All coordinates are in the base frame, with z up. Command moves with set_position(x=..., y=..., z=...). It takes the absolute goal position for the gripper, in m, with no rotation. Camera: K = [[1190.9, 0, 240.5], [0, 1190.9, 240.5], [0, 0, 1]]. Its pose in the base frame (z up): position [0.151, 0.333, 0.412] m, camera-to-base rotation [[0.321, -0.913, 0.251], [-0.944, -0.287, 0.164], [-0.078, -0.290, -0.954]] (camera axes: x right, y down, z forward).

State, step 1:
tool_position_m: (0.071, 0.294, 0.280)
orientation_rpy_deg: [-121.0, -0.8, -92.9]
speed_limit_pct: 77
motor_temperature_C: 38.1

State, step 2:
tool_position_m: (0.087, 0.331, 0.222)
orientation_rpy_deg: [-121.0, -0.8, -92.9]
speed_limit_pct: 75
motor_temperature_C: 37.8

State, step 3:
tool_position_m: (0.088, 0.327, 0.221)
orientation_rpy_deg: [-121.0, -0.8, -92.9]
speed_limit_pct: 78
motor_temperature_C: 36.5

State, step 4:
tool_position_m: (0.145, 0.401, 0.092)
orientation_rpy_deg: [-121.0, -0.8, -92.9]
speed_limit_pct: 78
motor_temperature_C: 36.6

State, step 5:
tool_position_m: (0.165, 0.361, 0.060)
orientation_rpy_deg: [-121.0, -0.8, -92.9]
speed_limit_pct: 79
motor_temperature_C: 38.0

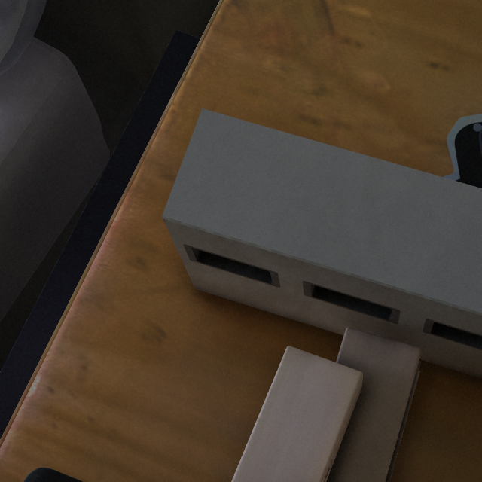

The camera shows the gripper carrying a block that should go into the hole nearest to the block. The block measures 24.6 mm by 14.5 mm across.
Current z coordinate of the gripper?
0.060
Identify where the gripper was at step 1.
(0.071, 0.294, 0.280)
